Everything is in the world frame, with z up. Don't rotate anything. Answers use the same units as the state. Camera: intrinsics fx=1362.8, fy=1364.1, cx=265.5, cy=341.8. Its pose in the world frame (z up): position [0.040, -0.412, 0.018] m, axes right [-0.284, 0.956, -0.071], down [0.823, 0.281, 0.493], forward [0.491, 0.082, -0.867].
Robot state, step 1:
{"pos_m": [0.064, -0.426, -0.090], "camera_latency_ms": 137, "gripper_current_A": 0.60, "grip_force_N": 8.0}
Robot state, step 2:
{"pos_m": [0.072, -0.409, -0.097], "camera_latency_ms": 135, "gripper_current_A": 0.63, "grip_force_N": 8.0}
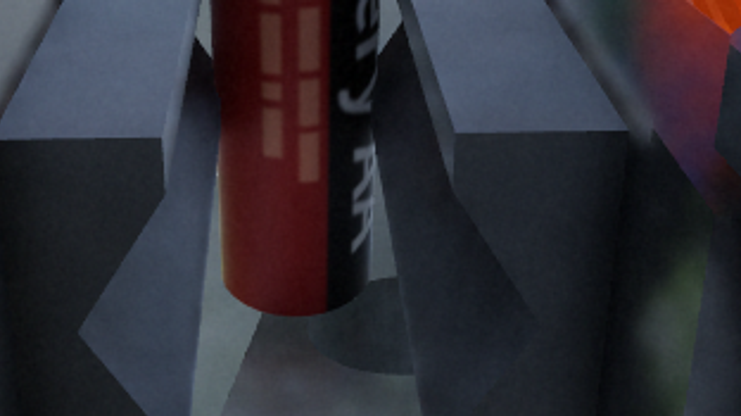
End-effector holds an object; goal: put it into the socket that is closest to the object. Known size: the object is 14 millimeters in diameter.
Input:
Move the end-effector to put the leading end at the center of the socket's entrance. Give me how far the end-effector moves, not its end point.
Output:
[-0.002, 0.010, 0.005]
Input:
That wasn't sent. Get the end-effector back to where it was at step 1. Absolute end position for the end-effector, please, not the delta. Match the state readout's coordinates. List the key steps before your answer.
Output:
Now at [0.072, -0.409, -0.097]
Move by [-0.008, -0.017, 0.007]
x: 0.072 - 0.008 = 0.064
y: -0.409 - 0.017 = -0.426
z: -0.097 + 0.007 = -0.090
Answer: [0.064, -0.426, -0.090]
